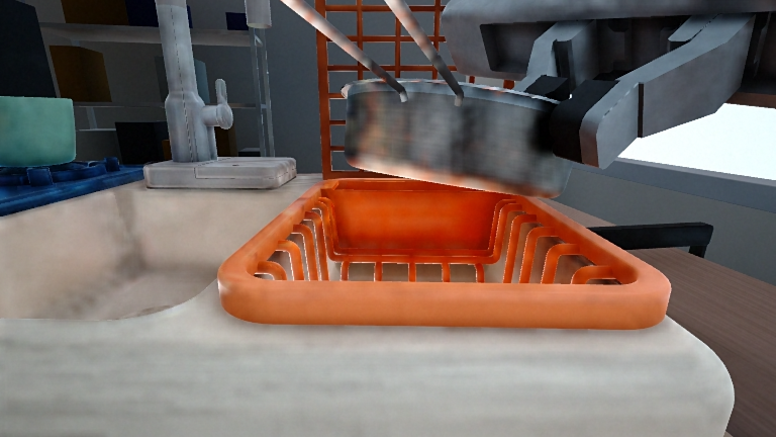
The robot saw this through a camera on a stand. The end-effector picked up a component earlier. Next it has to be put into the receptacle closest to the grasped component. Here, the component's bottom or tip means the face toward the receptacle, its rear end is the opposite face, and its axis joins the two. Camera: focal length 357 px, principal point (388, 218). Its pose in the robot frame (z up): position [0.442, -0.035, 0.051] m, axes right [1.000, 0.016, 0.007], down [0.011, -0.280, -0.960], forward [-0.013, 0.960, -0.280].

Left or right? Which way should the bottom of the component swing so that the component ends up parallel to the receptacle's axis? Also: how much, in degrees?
7° right

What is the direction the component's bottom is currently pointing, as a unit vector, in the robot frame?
[-0.15, -0.13, -0.98]

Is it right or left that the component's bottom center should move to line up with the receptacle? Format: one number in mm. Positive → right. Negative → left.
-11.1

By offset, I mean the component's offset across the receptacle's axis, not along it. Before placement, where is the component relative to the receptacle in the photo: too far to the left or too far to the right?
It's too far to the right.

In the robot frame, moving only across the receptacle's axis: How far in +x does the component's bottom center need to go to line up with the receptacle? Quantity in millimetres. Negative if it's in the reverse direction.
-10.3

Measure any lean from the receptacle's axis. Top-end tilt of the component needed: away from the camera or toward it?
The top end needs tilting 8° toward the camera.

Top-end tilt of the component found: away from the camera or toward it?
The top end is tilted 8° away from the camera.

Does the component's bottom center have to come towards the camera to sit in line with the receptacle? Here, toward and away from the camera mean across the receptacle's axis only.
No

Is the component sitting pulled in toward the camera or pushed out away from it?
Pulled in toward the camera, 6.2 mm.

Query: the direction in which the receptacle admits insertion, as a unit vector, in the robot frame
[0.00, 0.00, -1.00]

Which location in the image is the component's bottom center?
(447, 181)

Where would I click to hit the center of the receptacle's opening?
(420, 208)

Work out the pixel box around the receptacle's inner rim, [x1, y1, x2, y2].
[226, 179, 661, 284]

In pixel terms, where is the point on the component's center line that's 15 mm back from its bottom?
(454, 145)

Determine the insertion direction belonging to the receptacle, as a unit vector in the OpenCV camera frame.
[-0.01, 0.96, 0.28]

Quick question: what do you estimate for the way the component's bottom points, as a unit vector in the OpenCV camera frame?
[-0.15, 0.98, 0.16]

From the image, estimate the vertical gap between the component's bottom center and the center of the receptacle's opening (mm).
14.0

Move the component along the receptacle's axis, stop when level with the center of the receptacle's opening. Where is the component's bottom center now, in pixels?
(445, 213)
